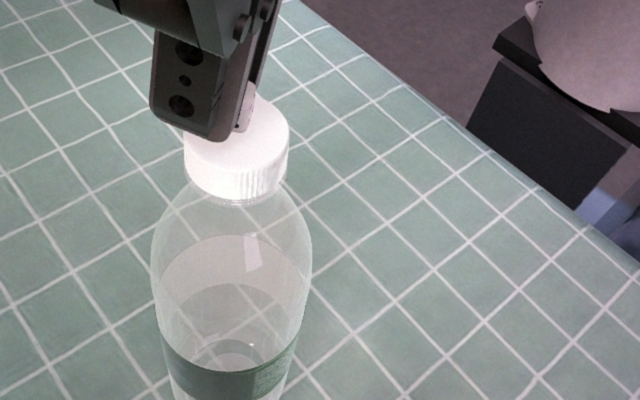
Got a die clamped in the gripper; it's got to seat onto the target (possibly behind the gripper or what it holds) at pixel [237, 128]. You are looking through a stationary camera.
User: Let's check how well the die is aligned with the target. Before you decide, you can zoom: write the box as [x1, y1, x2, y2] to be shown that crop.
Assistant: [140, 10, 360, 230]
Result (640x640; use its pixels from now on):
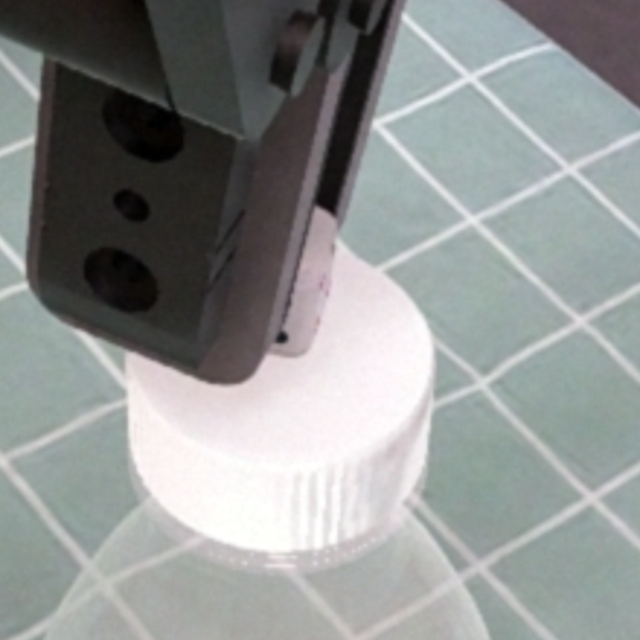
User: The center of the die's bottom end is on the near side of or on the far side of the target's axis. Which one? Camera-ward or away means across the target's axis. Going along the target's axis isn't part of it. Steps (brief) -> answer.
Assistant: Bottom at [260, 319], target at [283, 343]
Gap along the axis ≈ 3.9 mm
Pushed straight on, it lands at [260, 347]
Its miss has a component of 4.9 px to the near side
Scale that way ≈ 7.73 px/mm
Offset = 4.9 / 7.73 = 0.6 mm
Final answer: Near side
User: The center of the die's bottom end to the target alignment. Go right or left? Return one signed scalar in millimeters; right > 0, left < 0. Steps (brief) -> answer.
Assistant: Bottom at [260, 319], target at [283, 343]
Gap along the axis ≈ 3.9 mm
Pushed straight on, it lands at [260, 347]
Its miss has a component of 23.0 px left
Scale that way ≈ 10.43 px/mm
Offset = 23.0 / 10.43 = 2.2 mm
Final answer: 2.2
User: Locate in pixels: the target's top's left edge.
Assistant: [126, 336]
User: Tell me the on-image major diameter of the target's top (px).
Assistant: 309 px
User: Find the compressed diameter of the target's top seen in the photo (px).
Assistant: 227 px
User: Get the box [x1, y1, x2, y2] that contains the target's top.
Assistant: [126, 234, 435, 463]
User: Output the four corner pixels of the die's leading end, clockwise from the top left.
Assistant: [217, 269], [330, 294], [306, 370], [187, 344]
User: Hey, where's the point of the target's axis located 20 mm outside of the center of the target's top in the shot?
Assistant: [288, 189]
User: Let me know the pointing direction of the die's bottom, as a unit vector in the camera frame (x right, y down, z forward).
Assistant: [-0.18, 0.65, 0.74]
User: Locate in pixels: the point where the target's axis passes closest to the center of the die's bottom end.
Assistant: [284, 315]
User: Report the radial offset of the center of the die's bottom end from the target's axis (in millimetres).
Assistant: 2.3 mm
